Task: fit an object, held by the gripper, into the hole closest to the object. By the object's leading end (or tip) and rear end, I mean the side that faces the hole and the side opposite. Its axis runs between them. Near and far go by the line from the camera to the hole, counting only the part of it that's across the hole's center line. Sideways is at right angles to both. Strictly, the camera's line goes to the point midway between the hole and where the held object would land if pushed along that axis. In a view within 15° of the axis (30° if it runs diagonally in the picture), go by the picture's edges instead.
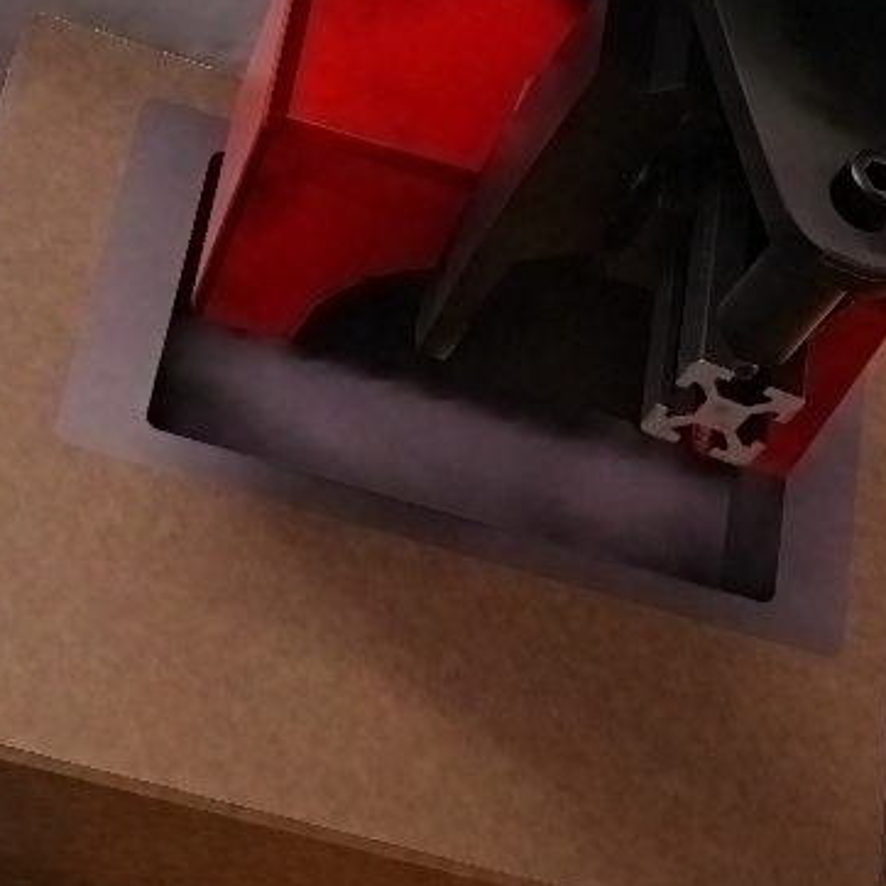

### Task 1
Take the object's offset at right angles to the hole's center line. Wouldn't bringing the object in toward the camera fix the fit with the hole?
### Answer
Yes

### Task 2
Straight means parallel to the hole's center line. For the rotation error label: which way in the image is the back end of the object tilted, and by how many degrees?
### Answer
Left, 2°

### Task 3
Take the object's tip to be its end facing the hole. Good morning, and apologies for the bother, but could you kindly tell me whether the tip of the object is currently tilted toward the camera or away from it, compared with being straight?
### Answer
Toward

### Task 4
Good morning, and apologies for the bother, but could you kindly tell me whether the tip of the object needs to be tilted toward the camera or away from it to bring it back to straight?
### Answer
Away

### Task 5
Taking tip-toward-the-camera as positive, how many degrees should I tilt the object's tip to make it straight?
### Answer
-3 degrees

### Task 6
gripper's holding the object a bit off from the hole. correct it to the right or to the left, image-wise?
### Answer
to the right

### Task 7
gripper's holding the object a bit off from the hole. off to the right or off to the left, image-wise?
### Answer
to the left

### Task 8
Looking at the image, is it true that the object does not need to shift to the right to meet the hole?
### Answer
No
